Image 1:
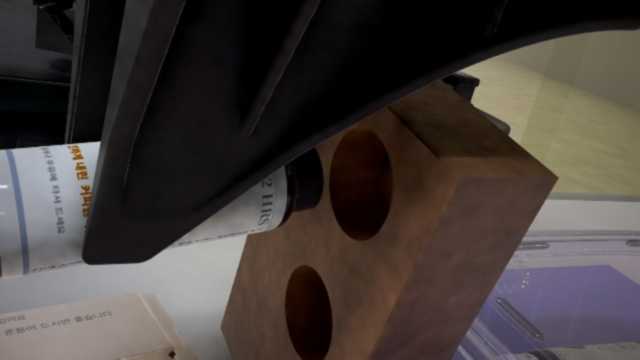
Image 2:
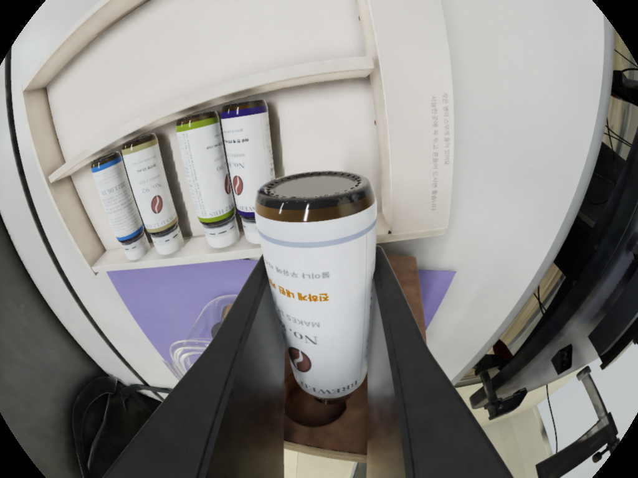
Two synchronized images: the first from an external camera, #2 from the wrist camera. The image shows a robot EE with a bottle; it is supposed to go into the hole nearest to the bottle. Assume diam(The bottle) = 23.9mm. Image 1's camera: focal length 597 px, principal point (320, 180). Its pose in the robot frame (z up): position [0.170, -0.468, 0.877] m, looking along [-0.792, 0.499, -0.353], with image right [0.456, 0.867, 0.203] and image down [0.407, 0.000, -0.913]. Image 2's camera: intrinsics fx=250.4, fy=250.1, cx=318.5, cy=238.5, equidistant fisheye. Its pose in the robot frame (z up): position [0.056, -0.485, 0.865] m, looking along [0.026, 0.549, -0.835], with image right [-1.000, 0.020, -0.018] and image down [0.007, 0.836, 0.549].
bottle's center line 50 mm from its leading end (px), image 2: (321, 269)
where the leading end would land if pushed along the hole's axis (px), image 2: (331, 394)
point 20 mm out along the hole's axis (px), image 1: (284, 184)

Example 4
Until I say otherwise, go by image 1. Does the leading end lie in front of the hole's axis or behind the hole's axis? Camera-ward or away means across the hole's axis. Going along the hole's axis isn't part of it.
behind

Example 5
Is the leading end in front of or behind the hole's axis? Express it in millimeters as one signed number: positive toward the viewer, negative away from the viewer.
-6.3
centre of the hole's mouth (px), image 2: (313, 394)
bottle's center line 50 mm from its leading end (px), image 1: (87, 202)
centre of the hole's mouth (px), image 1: (358, 184)

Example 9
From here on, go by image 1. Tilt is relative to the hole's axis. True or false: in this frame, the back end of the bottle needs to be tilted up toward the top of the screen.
True

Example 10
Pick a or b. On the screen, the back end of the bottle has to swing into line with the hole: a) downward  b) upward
b
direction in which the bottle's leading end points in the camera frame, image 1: [0.85, -0.12, 0.51]
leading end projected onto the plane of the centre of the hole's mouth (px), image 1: (344, 174)
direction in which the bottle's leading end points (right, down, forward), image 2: [0.08, 0.89, 0.46]
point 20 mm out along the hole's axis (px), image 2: (311, 374)
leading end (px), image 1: (304, 173)
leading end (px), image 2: (331, 383)
